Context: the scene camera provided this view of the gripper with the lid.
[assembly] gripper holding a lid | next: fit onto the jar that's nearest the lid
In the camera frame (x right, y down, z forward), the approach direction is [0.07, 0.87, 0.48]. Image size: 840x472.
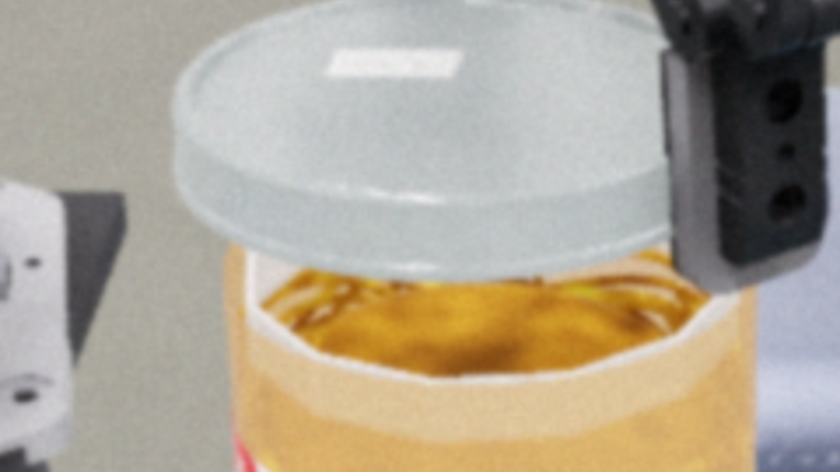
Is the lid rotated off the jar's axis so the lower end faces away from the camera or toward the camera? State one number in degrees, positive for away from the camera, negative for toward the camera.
-2

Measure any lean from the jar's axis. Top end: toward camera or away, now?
away

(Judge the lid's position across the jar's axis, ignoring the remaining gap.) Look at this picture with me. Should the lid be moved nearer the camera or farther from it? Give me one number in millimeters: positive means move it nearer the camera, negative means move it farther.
-3 mm

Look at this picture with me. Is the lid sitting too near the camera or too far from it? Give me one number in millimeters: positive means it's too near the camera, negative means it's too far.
+3 mm
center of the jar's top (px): x=487, y=262
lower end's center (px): x=452, y=163
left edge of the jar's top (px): x=241, y=271
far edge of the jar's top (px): x=483, y=158
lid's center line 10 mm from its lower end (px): x=452, y=102
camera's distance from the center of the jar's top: 49.7 cm
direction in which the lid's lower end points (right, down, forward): [0.04, 0.89, 0.46]
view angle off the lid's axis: 67 deg
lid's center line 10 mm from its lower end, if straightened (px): x=450, y=102
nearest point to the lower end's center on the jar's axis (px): x=484, y=153
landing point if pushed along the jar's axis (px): x=456, y=272
